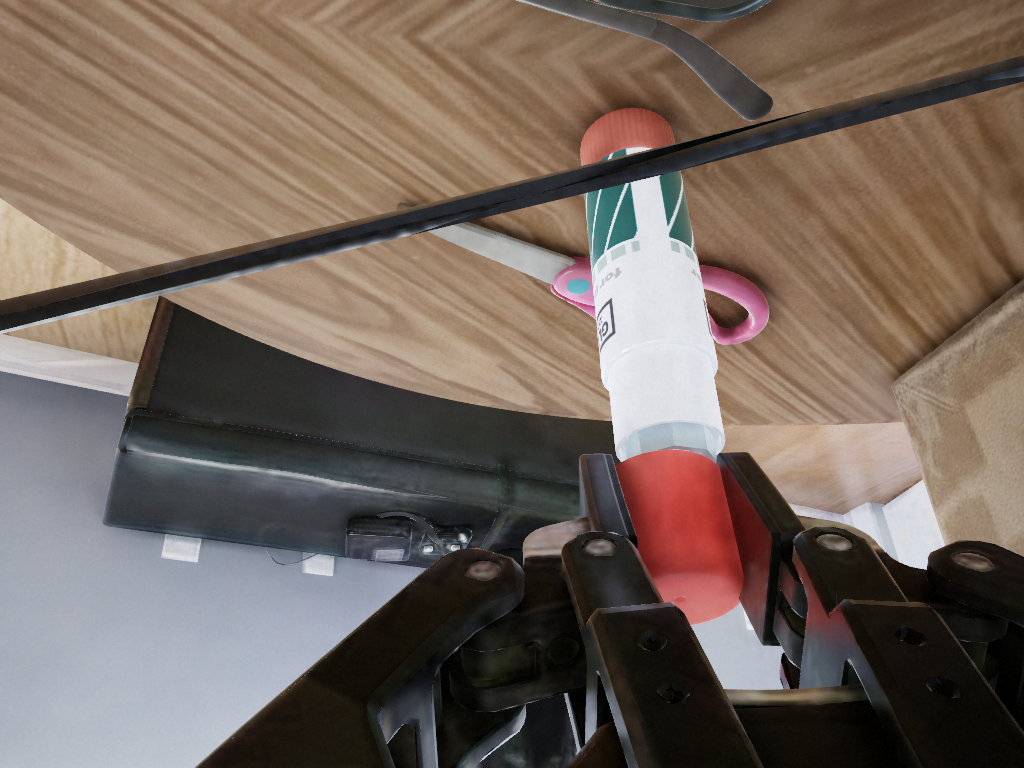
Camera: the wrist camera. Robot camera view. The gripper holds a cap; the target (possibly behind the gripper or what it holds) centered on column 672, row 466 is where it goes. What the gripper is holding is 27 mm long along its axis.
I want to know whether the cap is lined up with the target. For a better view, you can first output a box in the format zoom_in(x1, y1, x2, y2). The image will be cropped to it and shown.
zoom_in(520, 380, 810, 670)
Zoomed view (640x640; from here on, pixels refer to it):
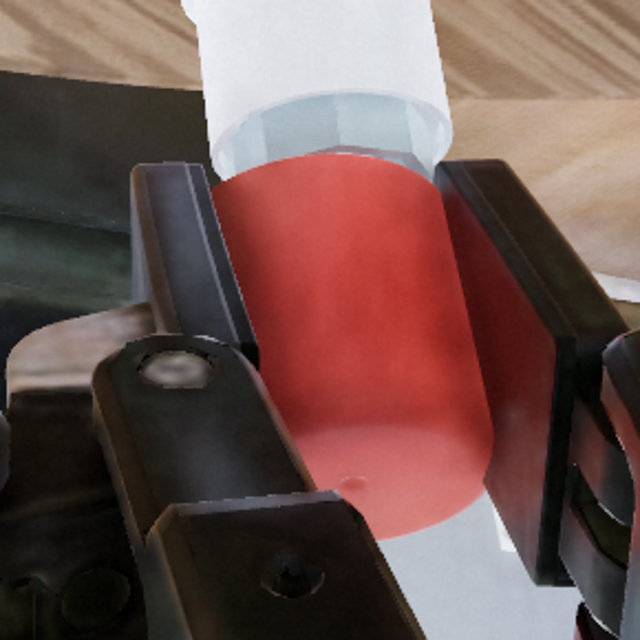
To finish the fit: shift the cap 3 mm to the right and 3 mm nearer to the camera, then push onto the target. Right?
Not yet. Tilt the cap's tail end 9° further from the camera, pivoting on its leading end. Then make that move, and push it straight on.
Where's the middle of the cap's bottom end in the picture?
[311, 234]
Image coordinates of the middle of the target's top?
[336, 191]
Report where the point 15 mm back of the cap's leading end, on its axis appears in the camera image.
[334, 370]
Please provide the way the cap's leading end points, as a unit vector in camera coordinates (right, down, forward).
[-0.01, -0.74, 0.67]
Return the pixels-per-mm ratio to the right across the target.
10.5
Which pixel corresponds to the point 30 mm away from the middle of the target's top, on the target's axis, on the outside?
[380, 498]
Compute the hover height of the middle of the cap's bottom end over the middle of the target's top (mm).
3
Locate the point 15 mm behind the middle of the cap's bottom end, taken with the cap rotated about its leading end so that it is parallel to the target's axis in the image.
[330, 381]
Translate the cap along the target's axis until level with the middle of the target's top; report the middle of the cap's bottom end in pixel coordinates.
[307, 206]
